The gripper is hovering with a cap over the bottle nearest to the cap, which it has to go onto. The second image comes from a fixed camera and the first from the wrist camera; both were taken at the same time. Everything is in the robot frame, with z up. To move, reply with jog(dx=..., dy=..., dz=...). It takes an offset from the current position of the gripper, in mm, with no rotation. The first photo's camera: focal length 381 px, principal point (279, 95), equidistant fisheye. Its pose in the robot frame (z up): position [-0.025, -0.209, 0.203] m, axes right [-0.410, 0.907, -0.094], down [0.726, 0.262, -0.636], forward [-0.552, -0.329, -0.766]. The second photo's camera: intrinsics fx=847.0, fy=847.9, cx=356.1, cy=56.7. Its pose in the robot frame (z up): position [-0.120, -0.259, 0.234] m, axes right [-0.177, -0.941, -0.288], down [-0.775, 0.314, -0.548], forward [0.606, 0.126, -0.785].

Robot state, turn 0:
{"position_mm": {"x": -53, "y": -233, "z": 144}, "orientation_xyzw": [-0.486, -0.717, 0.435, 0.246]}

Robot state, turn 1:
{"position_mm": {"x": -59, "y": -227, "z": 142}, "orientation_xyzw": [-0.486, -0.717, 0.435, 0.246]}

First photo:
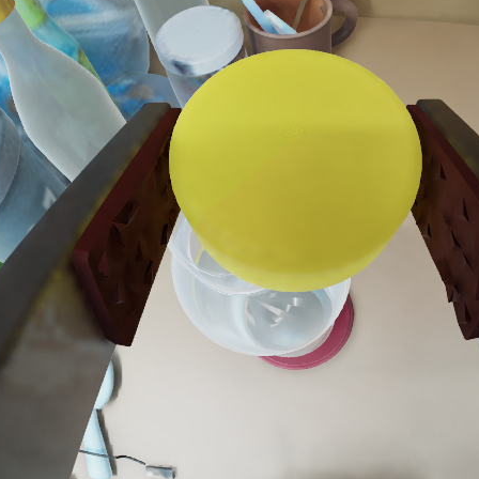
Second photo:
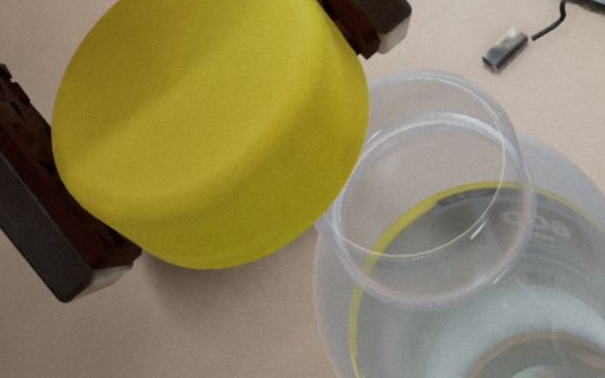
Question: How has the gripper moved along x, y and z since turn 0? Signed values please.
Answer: {"x": -6, "y": 6, "z": -2}
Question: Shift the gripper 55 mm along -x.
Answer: jog(dx=-55, dy=0, dz=0)
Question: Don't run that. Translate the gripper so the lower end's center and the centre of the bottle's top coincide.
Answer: jog(dx=2, dy=-19, dz=-27)
